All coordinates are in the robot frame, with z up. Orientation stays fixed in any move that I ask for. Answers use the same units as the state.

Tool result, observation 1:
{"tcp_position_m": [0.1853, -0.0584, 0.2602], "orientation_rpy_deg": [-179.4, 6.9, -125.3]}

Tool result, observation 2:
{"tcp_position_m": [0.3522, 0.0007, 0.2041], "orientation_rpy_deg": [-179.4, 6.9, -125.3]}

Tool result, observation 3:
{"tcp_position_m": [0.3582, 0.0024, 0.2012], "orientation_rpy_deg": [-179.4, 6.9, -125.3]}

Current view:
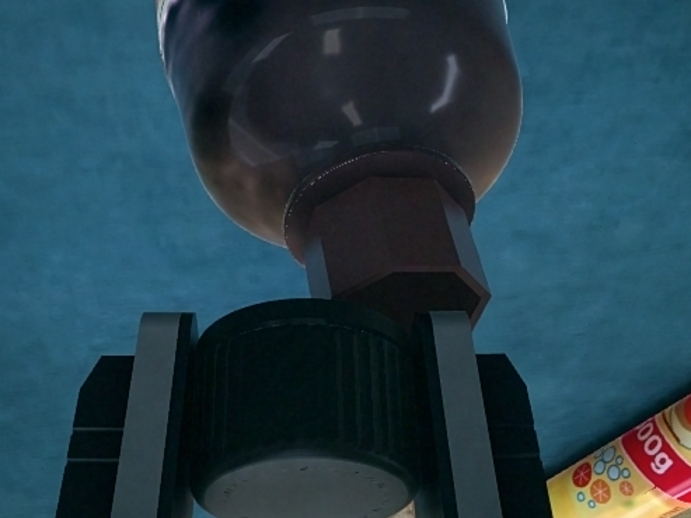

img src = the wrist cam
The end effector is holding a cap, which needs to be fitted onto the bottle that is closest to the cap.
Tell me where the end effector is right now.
[0.3582, 0.0024, 0.2012]
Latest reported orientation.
[-179.4, 6.9, -125.3]
